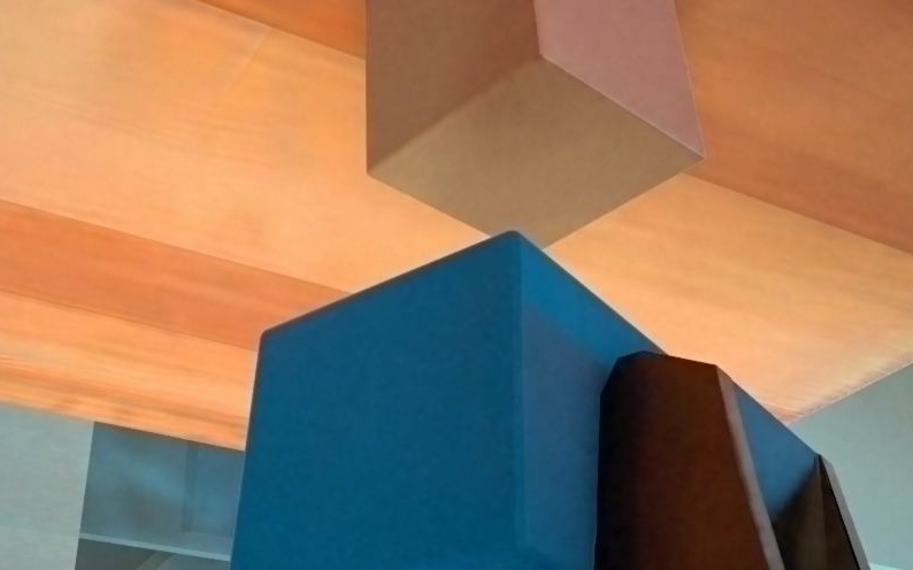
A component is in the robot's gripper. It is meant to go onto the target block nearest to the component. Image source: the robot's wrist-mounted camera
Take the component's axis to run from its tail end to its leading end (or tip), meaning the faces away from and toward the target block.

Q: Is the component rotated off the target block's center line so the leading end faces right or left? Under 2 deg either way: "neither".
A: right
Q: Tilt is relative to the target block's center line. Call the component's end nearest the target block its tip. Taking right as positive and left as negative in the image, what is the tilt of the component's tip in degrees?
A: 3°
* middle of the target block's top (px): [535, 167]
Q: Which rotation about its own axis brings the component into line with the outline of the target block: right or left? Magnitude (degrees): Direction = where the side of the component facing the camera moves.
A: 9 deg left
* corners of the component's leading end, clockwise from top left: [257, 327], [513, 221], [823, 477], [592, 531]
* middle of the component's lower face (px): [561, 408]
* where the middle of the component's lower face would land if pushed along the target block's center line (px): [535, 161]
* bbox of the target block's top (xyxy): [360, 50, 712, 259]
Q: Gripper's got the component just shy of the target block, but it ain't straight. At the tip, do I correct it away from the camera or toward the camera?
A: Toward
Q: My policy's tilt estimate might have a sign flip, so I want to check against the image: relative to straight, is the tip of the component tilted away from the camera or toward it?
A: The tip is tilted away from the camera.
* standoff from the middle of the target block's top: 31.8 mm
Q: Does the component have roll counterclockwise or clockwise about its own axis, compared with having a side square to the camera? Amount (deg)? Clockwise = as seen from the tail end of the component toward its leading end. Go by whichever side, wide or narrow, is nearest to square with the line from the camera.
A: 32 deg counterclockwise
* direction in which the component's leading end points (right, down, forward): [0.06, -0.80, 0.60]
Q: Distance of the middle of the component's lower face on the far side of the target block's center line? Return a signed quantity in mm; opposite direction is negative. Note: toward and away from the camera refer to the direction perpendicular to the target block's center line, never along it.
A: -1.2
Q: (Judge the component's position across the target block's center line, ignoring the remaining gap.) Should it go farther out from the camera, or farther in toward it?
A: Farther out from the camera, 1.2 mm.
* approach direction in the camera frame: [-0.01, -0.82, 0.57]
